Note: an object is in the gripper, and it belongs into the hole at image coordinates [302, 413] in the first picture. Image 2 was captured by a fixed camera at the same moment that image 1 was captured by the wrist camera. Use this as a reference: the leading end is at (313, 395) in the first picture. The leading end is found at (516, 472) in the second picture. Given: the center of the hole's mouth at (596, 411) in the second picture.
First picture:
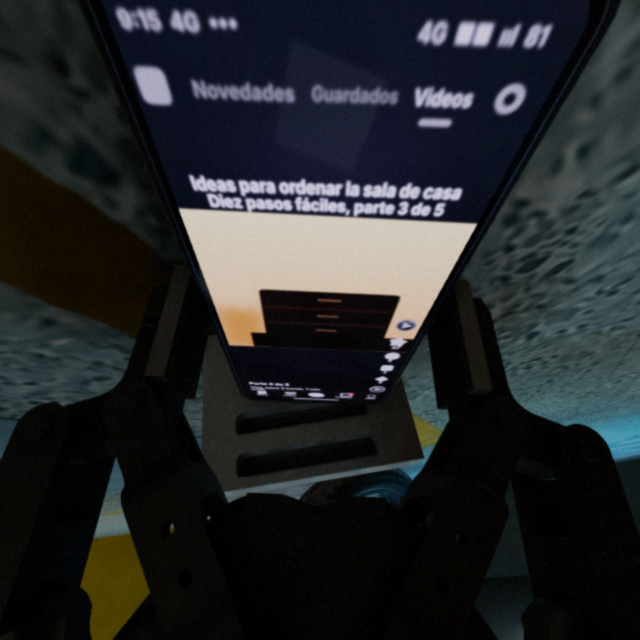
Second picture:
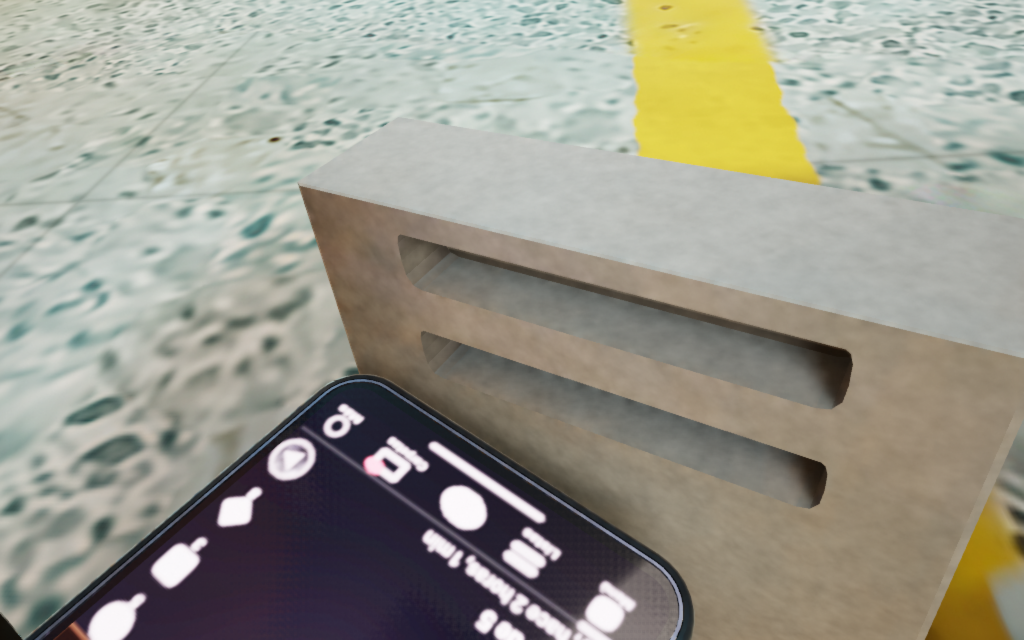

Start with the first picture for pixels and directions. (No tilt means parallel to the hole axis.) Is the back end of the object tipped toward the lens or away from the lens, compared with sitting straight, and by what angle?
Away from the lens, 1.9°
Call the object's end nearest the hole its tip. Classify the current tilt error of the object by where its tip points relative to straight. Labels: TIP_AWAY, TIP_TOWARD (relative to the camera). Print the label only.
TIP_TOWARD
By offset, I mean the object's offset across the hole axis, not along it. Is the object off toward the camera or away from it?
away
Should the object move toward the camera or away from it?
toward
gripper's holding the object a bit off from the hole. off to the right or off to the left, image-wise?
to the right
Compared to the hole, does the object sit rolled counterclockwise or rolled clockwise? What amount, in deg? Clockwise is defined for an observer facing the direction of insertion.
Clockwise, 9.6°
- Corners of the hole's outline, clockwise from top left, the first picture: (235, 414), (366, 393), (370, 413), (235, 435)
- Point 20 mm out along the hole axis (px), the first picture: (298, 404)
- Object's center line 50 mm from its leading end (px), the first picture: (317, 351)
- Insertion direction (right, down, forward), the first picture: [0.05, 0.50, 0.86]
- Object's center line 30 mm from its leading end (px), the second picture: (398, 608)
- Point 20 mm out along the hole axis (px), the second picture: (539, 492)
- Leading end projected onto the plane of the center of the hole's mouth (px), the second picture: (557, 417)
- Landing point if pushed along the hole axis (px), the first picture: (315, 402)
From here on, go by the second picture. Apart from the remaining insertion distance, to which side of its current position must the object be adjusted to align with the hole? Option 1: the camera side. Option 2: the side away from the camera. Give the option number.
1
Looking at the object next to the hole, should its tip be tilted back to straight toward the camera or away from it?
Its tip should be tilted back away from the camera.
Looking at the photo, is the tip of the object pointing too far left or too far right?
It's pointing too far right.
